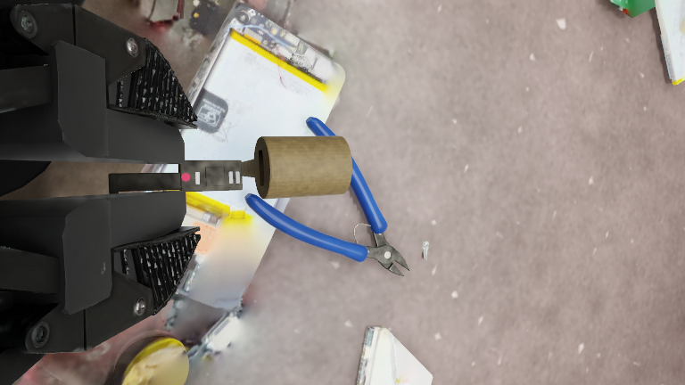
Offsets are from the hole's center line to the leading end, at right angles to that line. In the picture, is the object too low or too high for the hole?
It's too low in the picture.
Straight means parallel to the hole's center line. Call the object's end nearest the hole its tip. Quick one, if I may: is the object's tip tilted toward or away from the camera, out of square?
Away
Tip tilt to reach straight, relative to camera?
7° toward the camera.
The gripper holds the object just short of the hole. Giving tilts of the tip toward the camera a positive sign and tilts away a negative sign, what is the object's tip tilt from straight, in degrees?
-7°
